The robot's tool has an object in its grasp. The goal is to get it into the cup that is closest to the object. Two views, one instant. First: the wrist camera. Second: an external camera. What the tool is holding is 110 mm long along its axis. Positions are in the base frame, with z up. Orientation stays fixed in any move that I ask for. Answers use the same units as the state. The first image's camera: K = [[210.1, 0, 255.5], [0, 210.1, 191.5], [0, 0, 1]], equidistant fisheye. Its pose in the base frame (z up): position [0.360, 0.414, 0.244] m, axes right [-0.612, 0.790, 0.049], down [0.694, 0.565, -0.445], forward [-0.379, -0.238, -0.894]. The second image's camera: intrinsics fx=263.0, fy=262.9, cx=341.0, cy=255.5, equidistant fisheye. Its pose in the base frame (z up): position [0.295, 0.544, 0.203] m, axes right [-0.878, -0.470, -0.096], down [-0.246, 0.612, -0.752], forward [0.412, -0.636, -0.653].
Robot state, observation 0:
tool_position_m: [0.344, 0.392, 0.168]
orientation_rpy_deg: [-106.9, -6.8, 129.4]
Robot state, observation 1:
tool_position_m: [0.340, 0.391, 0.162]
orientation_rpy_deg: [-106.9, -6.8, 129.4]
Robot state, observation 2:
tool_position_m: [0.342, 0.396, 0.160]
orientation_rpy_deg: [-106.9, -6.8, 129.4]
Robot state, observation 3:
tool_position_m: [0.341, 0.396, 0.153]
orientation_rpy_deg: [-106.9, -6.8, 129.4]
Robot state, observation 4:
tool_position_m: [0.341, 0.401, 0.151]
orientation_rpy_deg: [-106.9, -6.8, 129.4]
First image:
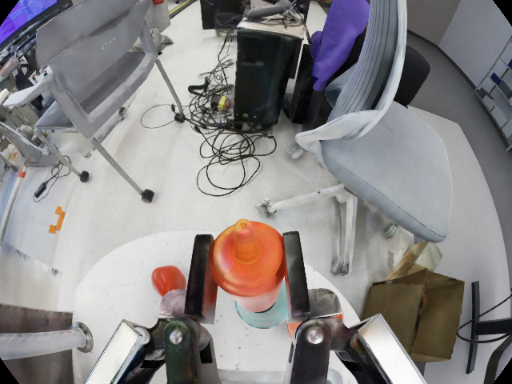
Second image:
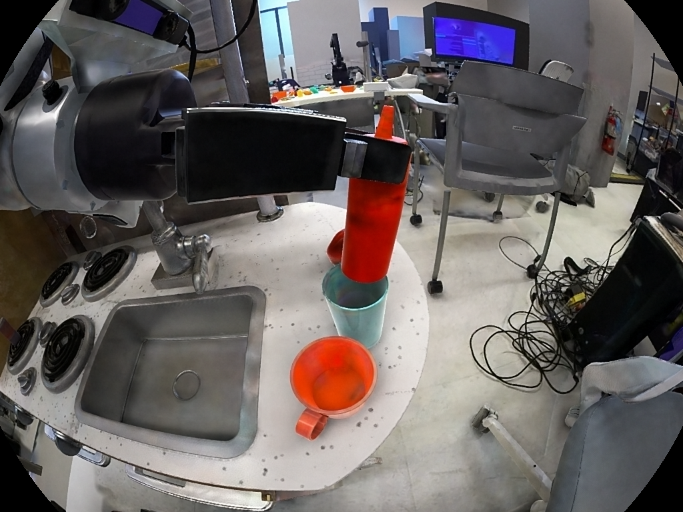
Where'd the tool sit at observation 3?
[0.341, 0.396, 0.153]
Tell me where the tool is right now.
[0.341, 0.401, 0.151]
